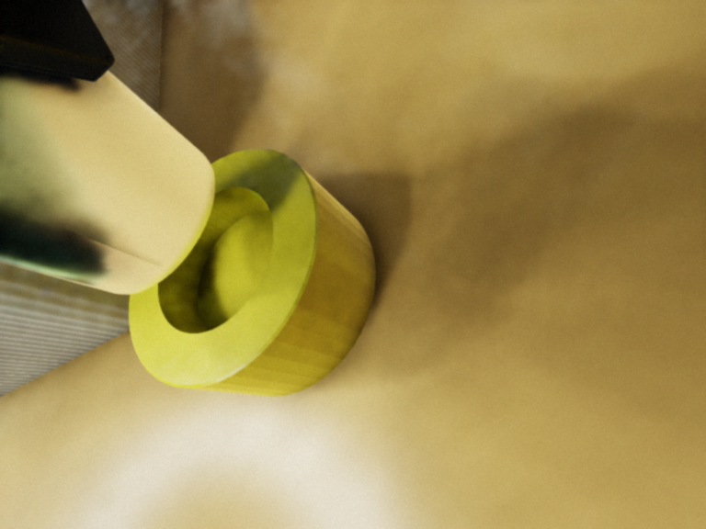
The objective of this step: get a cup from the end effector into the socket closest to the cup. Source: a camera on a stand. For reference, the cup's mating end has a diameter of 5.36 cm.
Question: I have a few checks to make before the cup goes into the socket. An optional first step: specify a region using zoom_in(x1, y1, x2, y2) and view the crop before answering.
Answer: zoom_in(0, 40, 390, 430)
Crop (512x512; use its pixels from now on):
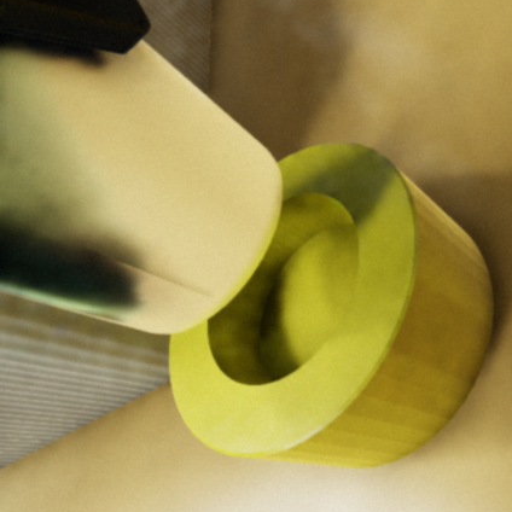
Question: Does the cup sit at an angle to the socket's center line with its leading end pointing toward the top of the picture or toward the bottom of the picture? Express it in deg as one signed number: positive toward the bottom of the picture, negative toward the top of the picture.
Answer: 2
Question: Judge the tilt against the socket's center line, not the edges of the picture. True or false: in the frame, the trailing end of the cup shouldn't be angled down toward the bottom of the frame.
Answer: False
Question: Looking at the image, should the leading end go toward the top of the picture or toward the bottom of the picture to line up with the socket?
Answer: Down
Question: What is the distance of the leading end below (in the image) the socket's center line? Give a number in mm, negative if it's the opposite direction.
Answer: -3.0
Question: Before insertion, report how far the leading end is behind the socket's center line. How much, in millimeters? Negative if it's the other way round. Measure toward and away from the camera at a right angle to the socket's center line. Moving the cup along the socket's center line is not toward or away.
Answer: 4.0
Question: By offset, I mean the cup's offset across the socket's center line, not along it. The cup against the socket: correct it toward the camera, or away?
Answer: toward the camera
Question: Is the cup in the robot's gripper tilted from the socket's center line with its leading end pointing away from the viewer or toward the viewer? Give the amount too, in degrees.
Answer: 4° toward
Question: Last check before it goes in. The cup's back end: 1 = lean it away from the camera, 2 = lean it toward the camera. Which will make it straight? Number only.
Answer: 2
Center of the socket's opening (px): (277, 283)
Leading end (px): (216, 241)
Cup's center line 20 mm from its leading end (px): (136, 198)
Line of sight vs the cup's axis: 64°
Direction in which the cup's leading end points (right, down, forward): [0.50, 0.39, 0.77]
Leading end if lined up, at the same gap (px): (218, 256)
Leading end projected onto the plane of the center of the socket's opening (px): (275, 270)
